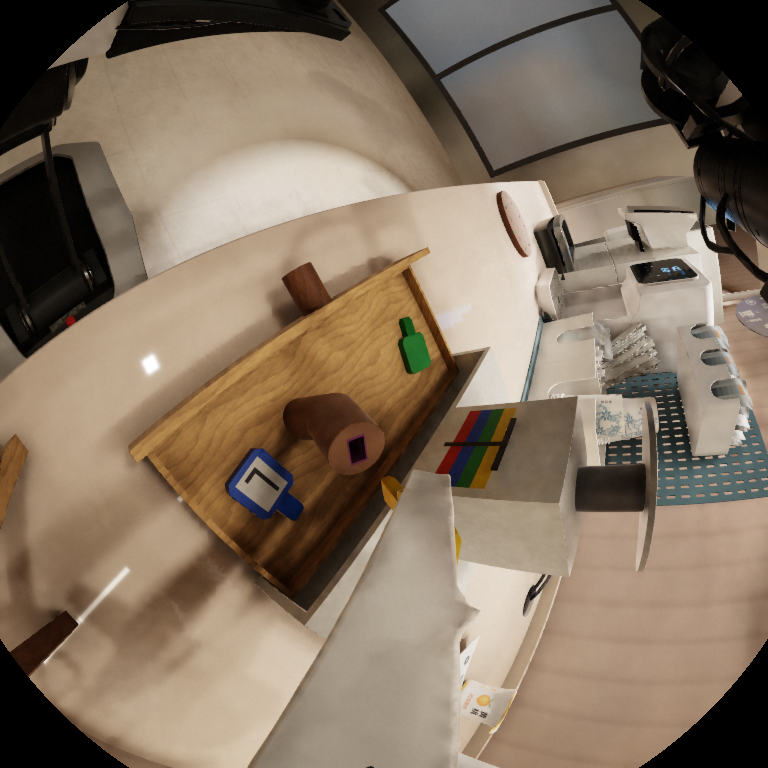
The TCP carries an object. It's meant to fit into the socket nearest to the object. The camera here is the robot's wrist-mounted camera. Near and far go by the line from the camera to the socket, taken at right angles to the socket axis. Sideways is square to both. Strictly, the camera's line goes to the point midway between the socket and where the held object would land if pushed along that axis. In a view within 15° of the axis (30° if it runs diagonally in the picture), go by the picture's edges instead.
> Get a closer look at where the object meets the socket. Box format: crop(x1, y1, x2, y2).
crop(310, 410, 420, 520)
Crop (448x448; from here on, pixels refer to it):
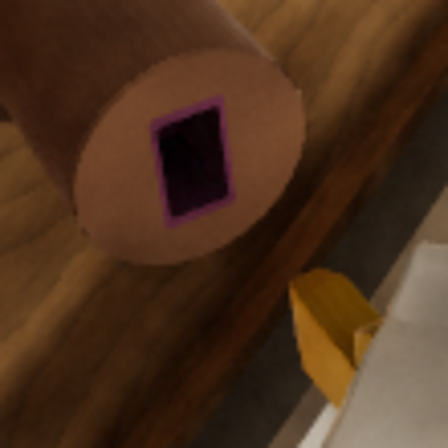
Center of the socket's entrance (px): (193, 163)
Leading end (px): (307, 302)
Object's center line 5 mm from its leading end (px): (336, 337)
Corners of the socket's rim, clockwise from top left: (155, 128), (218, 105), (229, 195), (170, 219)
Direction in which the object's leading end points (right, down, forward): [-0.50, -0.39, 0.78]
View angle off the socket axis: 45°
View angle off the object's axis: 52°
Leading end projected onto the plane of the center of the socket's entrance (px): (224, 202)
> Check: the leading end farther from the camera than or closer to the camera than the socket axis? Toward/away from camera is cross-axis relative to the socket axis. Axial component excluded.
Farther
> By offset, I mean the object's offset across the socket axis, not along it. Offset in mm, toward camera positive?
-6.7 mm
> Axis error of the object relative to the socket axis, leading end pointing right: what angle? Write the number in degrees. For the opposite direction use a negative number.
0
